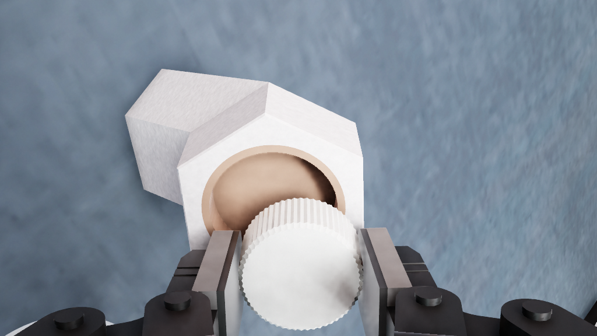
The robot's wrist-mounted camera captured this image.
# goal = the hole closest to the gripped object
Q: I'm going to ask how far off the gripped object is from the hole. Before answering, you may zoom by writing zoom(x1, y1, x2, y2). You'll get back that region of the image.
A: zoom(150, 66, 420, 336)
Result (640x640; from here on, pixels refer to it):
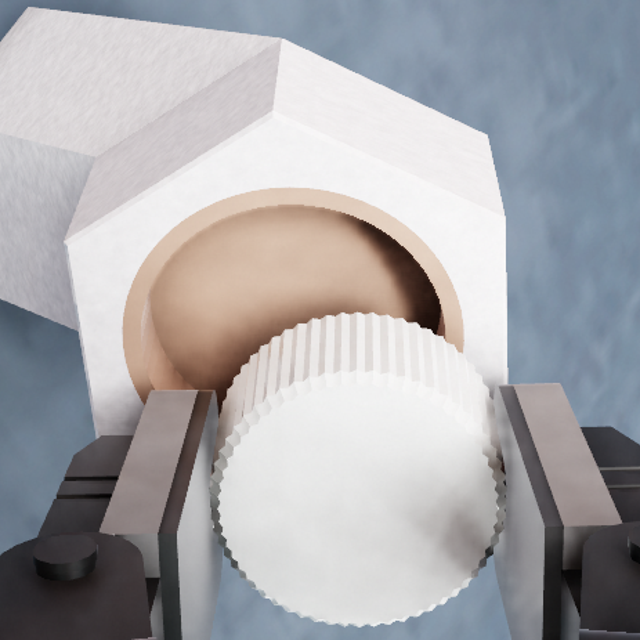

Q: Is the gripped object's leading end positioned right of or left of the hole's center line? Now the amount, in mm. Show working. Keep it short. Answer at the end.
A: Leading end at (358, 439), hole at (293, 342)
Gap along the axis ≈ 2.3 mm
Pushed straight in, it lands at (358, 427)
Its miss has a component of 67.0 px right
Scale that way ≈ 9.11 px/mm
Offset = 67.0 / 9.11 = 7.4 mm
So: 7.4 mm right

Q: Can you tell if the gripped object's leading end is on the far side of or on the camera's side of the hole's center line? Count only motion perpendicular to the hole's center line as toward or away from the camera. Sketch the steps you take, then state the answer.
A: Leading end at (358, 439), hole at (293, 342)
Gap along the axis ≈ 2.3 mm
Pushed straight in, it lands at (358, 427)
Its miss has a component of 83.7 px away from the camera
Scale that way ≈ 7.73 px/mm
Offset = 83.7 / 7.73 = 10.8 mm
So: Far side

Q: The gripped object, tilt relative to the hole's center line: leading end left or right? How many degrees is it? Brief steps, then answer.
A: Leading end at (358, 439)
10 mm back along its center line: (358, 487)
If it were straight, that would be at (358, 494)
The difference has a component of 0.9 px left
At about 9.62 px/mm, that's 0.9 / 9.62 = 0.1 mm
Its tail end leans asin(0.1 / 10) = 1° that way, so its leading end points right
So: 1° right

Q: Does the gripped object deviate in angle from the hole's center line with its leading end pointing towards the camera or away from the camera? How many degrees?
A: 5° away

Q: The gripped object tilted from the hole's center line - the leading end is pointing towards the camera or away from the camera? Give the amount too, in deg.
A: 5° away

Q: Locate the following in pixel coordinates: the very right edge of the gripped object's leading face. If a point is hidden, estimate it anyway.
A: (498, 443)

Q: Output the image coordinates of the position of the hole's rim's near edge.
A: (295, 204)

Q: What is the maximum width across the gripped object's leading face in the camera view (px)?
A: 281

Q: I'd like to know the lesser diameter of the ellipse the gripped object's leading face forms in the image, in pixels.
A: 245

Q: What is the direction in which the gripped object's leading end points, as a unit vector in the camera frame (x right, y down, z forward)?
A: [0.00, -0.38, 0.93]
